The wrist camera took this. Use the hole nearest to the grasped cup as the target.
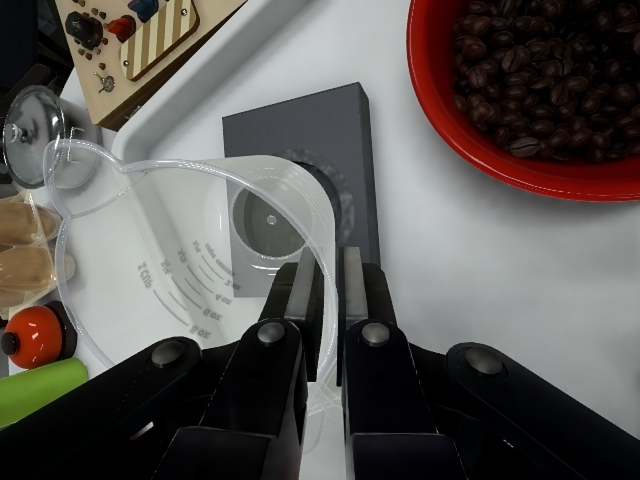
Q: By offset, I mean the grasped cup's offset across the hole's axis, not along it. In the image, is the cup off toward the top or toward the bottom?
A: Bottom
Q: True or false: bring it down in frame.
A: False
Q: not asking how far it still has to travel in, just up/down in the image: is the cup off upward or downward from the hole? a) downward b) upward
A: a
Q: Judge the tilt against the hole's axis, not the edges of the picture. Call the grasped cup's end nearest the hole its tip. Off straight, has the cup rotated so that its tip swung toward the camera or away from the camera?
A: Away from the camera
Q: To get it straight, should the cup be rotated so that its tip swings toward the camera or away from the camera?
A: Toward the camera
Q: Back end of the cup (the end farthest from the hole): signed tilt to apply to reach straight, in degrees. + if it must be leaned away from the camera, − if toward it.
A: 16°
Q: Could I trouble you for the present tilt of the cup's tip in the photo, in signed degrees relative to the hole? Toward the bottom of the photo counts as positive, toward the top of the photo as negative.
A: -18°
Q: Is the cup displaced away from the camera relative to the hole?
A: No
